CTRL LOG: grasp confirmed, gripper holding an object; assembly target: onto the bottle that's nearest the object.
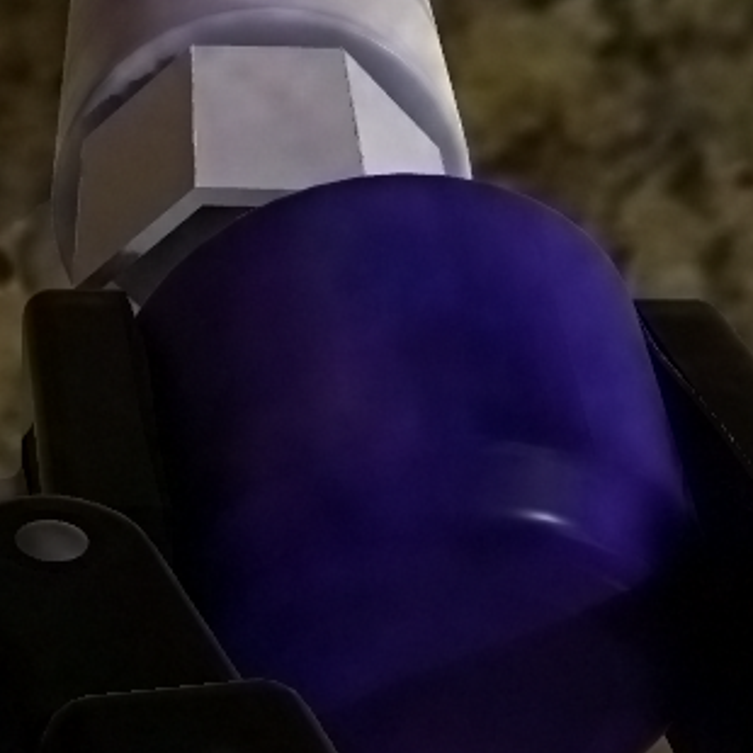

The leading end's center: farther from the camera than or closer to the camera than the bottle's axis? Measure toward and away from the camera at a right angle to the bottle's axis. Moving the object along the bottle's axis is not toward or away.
closer
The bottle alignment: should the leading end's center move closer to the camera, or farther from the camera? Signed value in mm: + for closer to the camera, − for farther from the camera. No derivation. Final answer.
-3.1
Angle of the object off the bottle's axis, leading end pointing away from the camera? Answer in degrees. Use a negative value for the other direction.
-13.6
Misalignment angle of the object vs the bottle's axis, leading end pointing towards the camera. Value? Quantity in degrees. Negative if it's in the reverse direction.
13.6
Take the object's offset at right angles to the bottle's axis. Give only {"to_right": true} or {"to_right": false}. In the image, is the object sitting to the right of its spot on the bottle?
{"to_right": true}
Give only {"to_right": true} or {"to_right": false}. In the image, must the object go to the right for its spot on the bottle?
{"to_right": false}
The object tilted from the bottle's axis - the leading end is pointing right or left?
left
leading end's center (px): [369, 366]
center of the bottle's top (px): [267, 369]
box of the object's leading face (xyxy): [113, 161, 630, 541]
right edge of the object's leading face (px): [632, 327]
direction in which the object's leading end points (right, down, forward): [0.01, -0.71, 0.71]
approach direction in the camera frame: [0.10, -0.53, 0.84]
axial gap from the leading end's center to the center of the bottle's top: 6.7 mm
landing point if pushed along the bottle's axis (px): [362, 321]
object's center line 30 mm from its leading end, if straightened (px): [406, 610]
